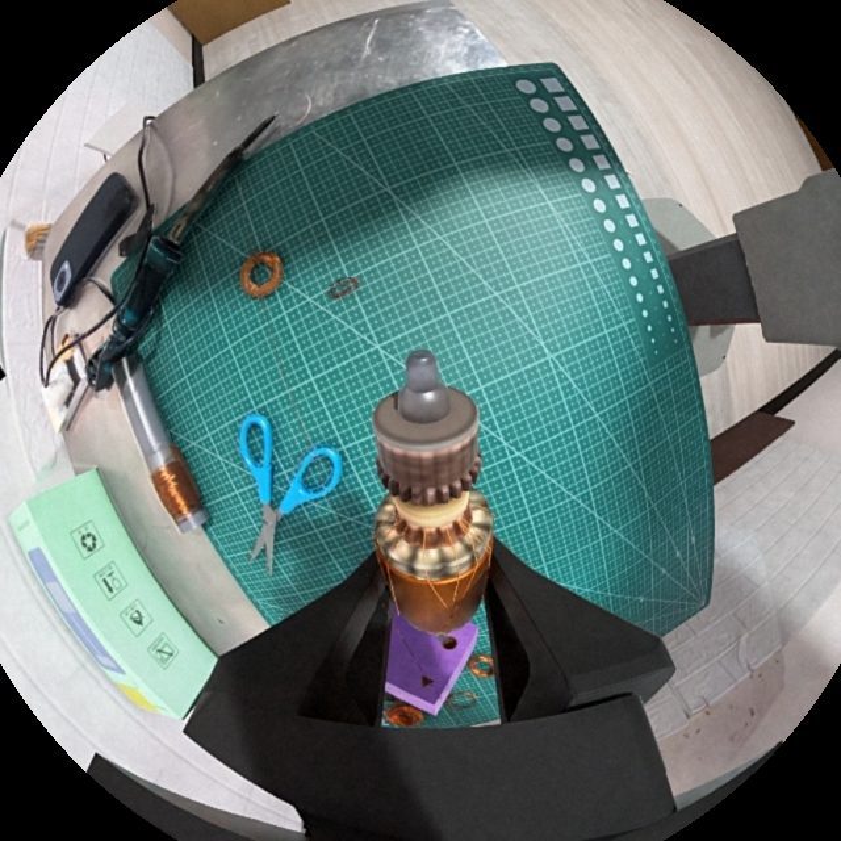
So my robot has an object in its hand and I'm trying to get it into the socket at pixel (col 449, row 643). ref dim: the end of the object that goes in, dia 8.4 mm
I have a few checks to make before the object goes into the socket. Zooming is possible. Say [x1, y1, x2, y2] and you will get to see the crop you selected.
[360, 600, 500, 740]
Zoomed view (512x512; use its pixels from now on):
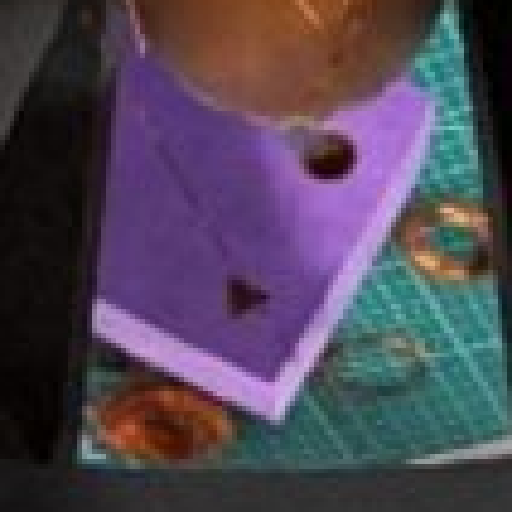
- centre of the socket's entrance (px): (328, 156)
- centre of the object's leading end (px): (299, 133)
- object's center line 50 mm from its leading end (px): (290, 6)
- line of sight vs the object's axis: 16°
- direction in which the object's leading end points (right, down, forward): [0.07, 0.80, 0.59]
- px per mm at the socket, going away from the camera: 5.1
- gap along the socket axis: 35 mm
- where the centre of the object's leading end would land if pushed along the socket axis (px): (300, 214)
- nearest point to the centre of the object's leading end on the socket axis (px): (331, 67)
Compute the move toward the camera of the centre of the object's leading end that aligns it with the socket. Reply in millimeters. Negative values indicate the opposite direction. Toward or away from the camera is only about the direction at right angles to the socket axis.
-11
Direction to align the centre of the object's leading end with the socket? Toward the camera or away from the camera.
away
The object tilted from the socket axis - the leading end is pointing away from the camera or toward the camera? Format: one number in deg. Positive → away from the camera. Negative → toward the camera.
8
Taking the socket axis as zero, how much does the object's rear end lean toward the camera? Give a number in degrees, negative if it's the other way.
8
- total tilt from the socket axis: 8°
